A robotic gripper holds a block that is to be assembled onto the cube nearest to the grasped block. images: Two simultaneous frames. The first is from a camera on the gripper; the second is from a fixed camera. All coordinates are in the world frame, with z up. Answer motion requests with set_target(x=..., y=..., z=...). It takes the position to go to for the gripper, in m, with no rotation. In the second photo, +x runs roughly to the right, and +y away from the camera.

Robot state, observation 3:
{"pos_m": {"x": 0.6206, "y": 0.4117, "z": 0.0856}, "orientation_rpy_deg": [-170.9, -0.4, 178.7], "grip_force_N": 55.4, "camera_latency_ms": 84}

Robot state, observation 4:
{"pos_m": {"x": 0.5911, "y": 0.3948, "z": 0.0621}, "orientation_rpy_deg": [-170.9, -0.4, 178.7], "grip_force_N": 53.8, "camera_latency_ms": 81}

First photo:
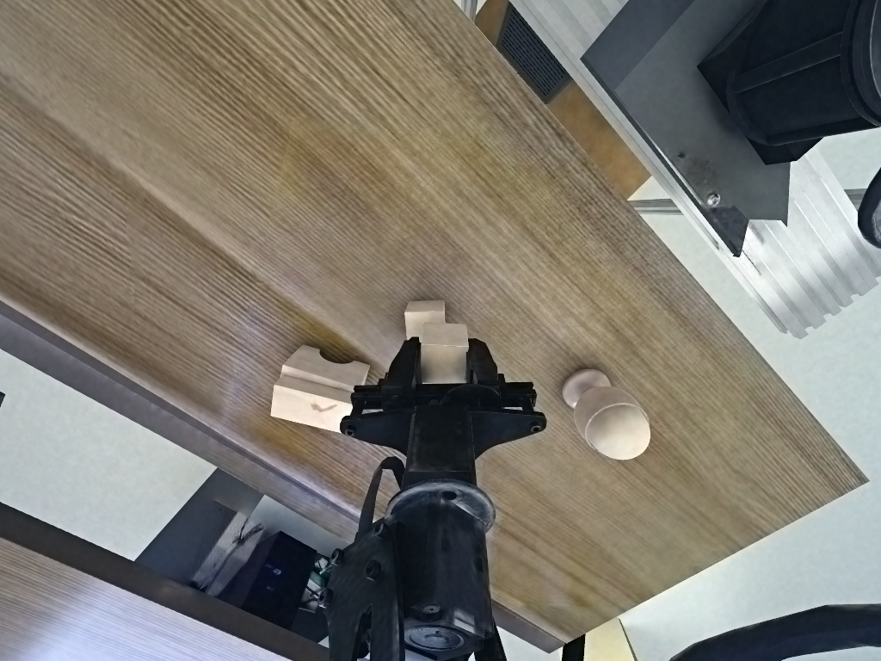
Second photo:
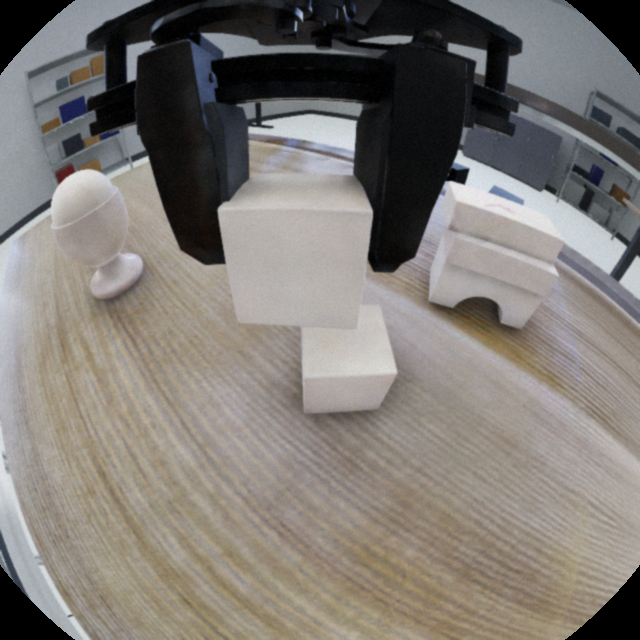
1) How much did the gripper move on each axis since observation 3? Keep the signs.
{"x": -0.0295, "y": -0.0169, "z": -0.0235}
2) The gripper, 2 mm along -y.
set_target(x=0.5911, y=0.3928, z=0.0621)
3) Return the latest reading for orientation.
[-170.9, -0.4, 178.7]
